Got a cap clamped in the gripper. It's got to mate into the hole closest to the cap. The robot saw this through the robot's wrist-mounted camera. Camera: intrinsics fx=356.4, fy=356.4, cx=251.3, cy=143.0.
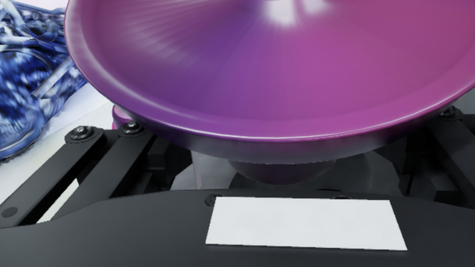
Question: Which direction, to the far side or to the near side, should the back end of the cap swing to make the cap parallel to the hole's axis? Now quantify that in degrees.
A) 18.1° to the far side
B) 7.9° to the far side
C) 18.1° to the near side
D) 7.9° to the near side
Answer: A

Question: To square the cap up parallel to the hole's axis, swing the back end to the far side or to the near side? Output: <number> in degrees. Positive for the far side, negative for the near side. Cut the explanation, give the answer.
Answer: 18.1

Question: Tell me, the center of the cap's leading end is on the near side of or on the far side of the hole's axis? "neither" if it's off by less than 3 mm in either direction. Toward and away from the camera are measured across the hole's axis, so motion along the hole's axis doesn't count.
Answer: neither
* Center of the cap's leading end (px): (280, 132)
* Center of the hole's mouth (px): (295, 181)
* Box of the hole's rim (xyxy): [226, 135, 372, 242]
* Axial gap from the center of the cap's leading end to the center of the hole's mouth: 19.4 mm
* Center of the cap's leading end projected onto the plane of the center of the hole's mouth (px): (296, 179)
